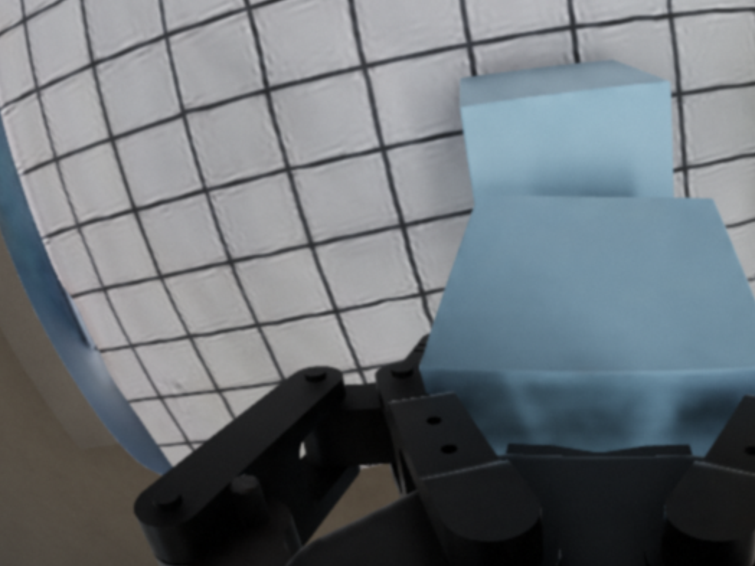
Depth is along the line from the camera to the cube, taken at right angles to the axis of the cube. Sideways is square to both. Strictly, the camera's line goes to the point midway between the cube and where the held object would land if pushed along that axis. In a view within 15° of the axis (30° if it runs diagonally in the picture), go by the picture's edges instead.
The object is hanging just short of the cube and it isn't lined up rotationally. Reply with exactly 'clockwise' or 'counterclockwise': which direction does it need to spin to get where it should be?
counterclockwise

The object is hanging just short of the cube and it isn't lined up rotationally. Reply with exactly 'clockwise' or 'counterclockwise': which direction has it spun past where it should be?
clockwise

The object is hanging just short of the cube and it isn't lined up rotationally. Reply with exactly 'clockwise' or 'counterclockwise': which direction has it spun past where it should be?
clockwise

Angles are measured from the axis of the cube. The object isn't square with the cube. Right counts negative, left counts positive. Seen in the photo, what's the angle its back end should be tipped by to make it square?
-15.0°

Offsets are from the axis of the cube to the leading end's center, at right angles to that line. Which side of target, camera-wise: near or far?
Far.

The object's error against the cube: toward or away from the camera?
Away

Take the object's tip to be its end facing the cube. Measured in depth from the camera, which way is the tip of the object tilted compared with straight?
Toward the camera
